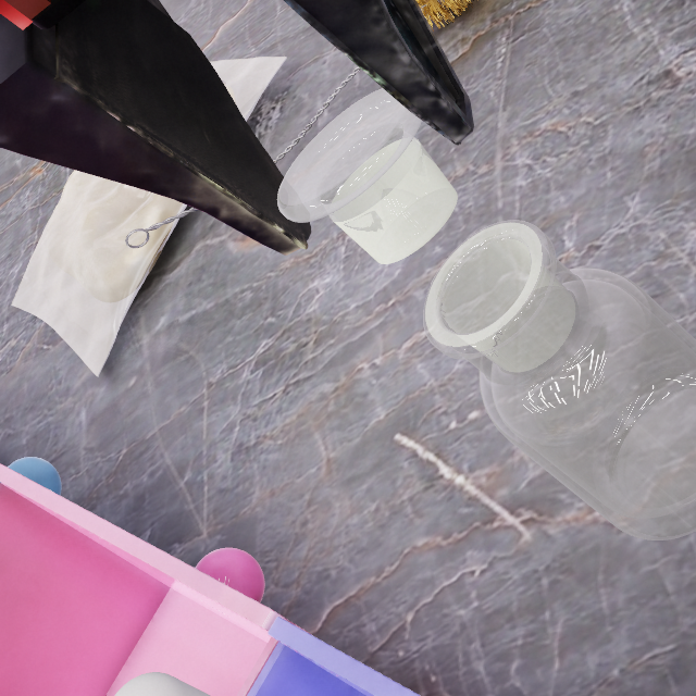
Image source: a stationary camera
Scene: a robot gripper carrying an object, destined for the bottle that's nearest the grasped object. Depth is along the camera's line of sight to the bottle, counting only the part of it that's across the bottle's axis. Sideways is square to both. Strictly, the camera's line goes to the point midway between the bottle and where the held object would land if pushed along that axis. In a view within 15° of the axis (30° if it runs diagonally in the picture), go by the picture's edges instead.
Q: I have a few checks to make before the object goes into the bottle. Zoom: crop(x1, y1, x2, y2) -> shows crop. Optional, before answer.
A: crop(320, 130, 600, 410)
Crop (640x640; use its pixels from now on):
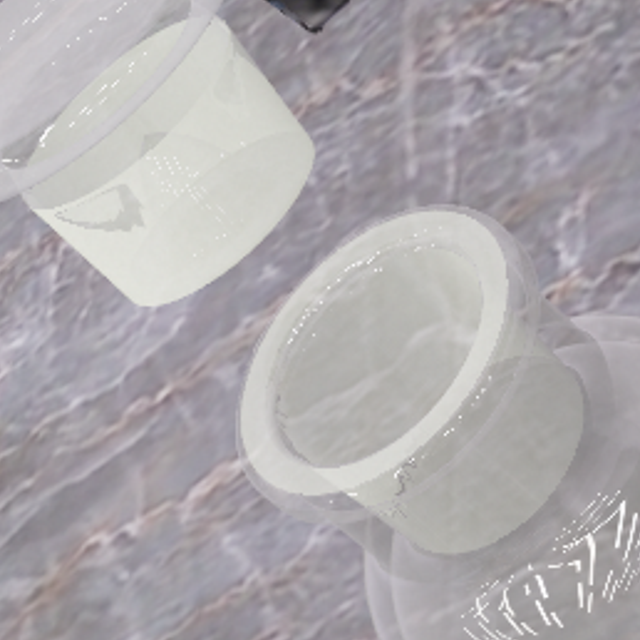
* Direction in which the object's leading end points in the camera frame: [0.64, 0.66, 0.39]

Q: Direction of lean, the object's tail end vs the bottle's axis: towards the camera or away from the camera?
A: Away

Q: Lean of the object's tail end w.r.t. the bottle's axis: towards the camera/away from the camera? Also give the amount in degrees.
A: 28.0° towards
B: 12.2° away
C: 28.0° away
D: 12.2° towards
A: B
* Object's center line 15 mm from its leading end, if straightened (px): x=115, y=127
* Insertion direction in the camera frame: [0.65, 0.51, 0.57]

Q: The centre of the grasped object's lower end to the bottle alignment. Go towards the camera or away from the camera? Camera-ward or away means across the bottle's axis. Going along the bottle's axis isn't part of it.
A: Towards

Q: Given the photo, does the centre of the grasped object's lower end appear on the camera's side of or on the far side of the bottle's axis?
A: Far side
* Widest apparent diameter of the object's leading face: 244 px
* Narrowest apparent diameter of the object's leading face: 90 px
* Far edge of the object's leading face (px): x=184, y=190
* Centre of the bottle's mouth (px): x=372, y=350
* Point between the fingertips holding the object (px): x=106, y=40
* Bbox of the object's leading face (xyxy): [125, 130, 315, 306]
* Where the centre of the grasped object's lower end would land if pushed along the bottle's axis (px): x=355, y=337
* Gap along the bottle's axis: 21 mm

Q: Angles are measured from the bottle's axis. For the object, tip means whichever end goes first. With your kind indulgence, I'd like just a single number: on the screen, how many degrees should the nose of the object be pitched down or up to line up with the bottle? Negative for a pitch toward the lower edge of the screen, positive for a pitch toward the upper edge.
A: +6.2°

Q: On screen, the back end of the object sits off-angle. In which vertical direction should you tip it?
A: Down
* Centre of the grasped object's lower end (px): x=219, y=217
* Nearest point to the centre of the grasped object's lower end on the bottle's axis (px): x=236, y=230
